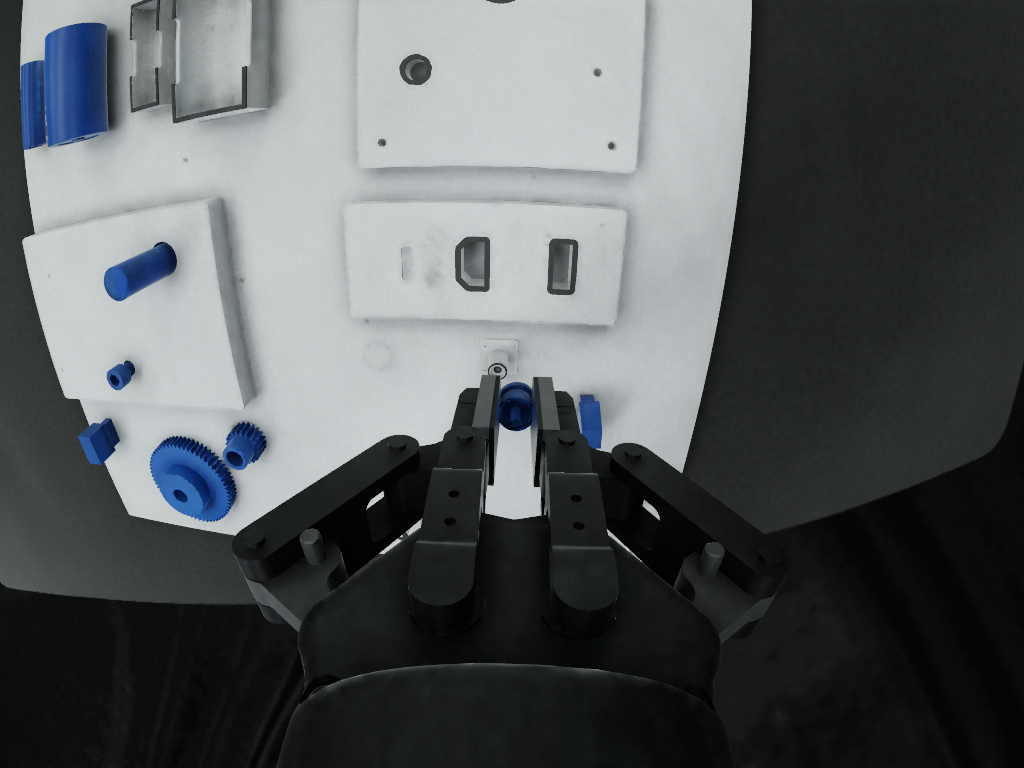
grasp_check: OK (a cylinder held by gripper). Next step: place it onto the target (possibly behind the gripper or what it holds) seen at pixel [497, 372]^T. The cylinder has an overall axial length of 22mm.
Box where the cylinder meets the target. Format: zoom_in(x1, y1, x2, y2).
zoom_in(470, 340, 590, 460)
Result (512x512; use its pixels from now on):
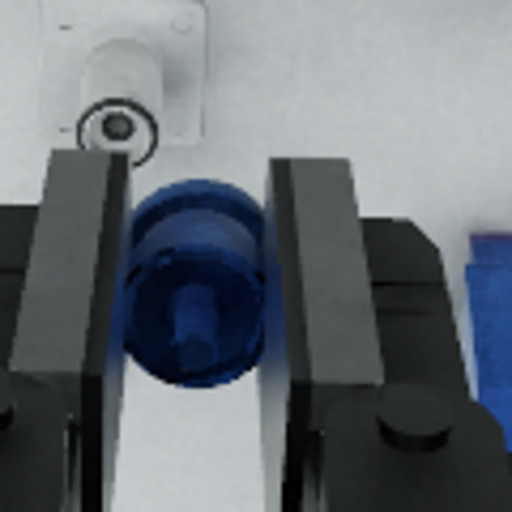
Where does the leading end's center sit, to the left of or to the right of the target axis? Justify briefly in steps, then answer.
Leading end at [197, 249], target at [117, 136]
Gap along the axis ≈ 25.9 mm
Pushed straight on, it lands at [199, 120]
Its miss has a component of 81.5 px to the right
Scale that way ≈ 9.92 px/mm
Offset = 81.5 / 9.92 = 8.2 mm
So: right
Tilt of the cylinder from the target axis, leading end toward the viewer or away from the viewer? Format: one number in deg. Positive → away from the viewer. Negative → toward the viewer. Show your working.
If it were straight, the cylinder would be seen about 30° from end-on
It's seen about 22° from end-on
Its back end leans 30 - 22 = 8° toward the viewer, so its leading end points away from the viewer
So: 8
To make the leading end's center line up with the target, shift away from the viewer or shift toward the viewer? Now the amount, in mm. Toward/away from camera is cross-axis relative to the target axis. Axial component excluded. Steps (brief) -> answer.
Leading end at [197, 249], target at [117, 136]
Gap along the axis ≈ 25.9 mm
Pushed straight on, it lands at [199, 120]
Its miss has a component of 20.3 px toward the viewer
Scale that way ≈ 8.85 px/mm
Offset = 20.3 / 8.85 = 2.3 mm
So: away, 2.3 mm
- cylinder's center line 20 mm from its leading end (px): [196, 343]
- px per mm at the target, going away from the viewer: 8.8
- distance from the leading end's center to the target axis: 8.5 mm
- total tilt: 8°
